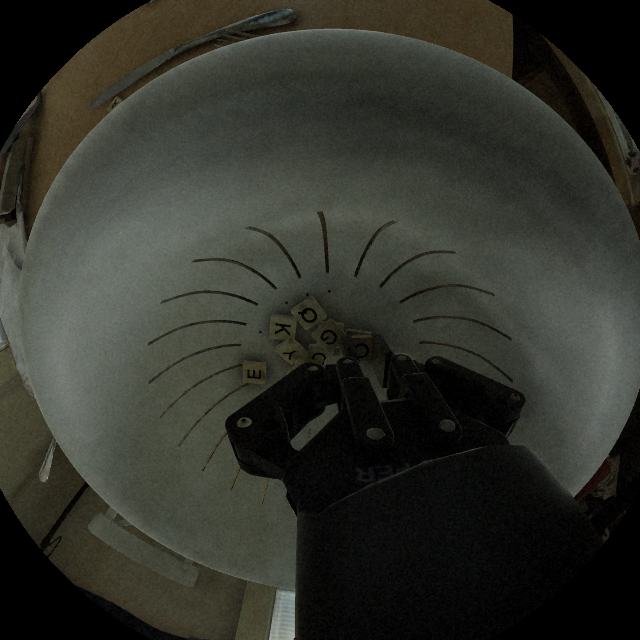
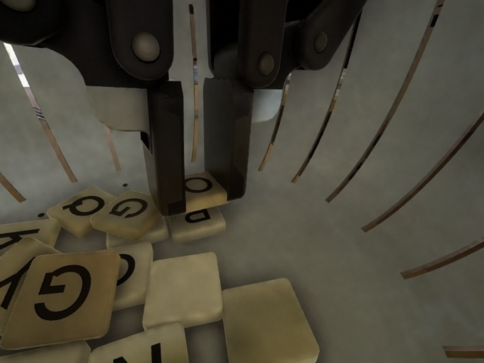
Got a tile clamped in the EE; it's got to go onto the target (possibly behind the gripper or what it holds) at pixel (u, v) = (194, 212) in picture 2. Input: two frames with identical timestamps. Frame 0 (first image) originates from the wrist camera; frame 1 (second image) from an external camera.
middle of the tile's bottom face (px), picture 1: [359, 347]
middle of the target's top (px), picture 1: [357, 343]
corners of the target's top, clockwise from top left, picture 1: [346, 330], [372, 333], [367, 356], [342, 353]
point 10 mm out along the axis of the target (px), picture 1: [358, 350]
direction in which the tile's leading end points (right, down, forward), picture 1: [-0.02, -0.33, 0.94]
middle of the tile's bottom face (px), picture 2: [196, 195]
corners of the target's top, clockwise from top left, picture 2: [165, 203], [212, 194], [227, 222], [172, 236]
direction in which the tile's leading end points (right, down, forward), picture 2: [-0.08, 0.88, 0.46]
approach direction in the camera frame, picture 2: [-0.02, 0.86, 0.52]
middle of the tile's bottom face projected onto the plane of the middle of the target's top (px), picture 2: [197, 210]
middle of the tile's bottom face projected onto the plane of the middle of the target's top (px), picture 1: [359, 343]
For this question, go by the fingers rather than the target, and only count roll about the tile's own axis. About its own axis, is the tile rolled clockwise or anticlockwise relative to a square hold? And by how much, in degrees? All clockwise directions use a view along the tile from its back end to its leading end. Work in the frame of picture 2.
1° anticlockwise
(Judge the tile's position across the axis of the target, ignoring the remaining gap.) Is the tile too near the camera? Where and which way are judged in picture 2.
No
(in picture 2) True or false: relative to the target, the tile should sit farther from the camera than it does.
False
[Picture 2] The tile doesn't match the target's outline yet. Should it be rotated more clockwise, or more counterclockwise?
It should be rotated more clockwise.
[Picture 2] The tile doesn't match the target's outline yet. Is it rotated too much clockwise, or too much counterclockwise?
It's rotated too much counterclockwise.
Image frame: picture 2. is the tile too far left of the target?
no
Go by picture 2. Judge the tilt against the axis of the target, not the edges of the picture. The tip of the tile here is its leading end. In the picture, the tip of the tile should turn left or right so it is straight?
right
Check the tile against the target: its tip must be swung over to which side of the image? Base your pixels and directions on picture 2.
Right
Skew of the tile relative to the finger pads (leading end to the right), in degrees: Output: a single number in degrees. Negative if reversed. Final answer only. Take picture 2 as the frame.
0
